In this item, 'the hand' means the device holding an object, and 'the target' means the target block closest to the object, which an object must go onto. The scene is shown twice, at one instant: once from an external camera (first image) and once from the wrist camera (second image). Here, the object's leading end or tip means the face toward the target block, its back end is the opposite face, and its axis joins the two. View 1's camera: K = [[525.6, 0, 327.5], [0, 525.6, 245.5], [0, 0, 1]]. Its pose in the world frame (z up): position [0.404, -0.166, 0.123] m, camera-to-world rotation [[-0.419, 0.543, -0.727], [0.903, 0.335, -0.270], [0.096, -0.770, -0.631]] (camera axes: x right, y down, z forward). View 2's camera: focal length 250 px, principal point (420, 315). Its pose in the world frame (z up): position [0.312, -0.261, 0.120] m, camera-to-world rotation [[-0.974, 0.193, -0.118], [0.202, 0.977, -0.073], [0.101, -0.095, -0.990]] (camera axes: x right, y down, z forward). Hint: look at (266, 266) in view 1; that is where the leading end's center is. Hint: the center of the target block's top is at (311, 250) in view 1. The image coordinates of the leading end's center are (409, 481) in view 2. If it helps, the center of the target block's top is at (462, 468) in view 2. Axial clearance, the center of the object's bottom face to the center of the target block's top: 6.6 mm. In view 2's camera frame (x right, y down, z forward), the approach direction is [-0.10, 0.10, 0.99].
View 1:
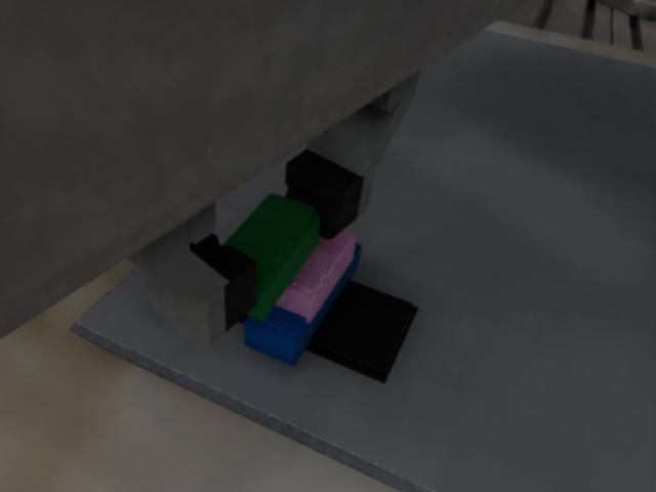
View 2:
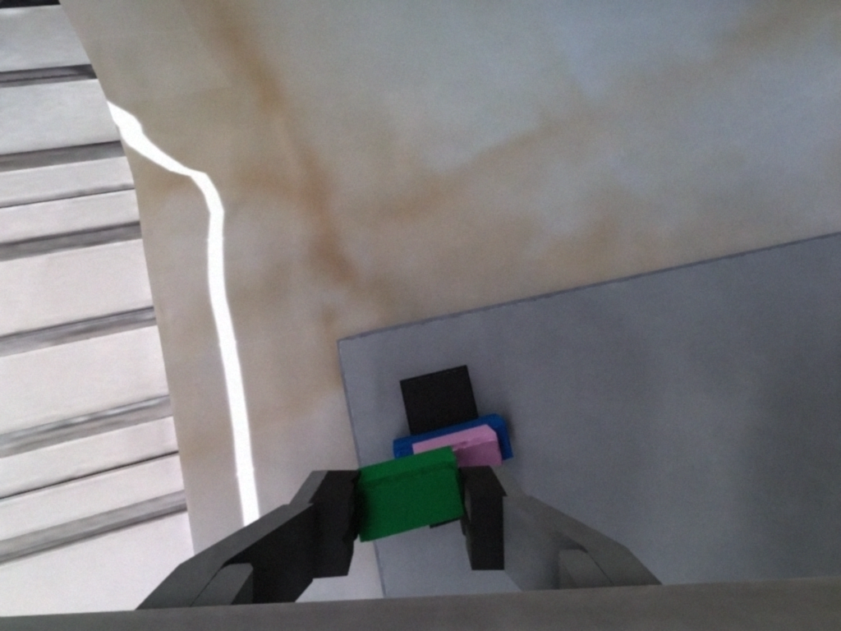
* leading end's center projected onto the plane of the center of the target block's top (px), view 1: (266, 285)

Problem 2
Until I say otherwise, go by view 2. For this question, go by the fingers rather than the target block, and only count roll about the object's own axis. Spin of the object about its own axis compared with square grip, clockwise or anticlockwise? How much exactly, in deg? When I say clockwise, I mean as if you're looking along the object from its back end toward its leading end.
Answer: 12.3 degrees anticlockwise
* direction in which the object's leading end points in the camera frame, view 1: [-0.07, 0.74, 0.67]

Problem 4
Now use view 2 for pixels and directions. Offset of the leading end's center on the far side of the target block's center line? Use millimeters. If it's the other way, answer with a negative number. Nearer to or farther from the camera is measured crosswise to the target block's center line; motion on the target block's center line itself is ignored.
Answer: -6

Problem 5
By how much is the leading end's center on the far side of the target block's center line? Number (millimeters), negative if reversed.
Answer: -6

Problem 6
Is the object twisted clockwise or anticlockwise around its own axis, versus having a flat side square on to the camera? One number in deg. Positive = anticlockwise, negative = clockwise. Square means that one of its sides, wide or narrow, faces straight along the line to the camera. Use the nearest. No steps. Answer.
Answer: 13.1
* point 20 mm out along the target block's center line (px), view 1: (317, 192)
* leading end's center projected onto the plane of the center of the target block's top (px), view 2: (408, 470)
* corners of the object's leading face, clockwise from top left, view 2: (356, 468), (450, 444), (461, 493), (366, 518)
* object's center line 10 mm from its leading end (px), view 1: (266, 237)
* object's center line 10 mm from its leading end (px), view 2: (409, 501)

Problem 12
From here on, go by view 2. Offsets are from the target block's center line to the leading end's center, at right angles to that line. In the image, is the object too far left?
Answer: Yes
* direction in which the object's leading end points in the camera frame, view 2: [-0.04, 0.08, 1.00]
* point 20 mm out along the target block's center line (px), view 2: (480, 503)
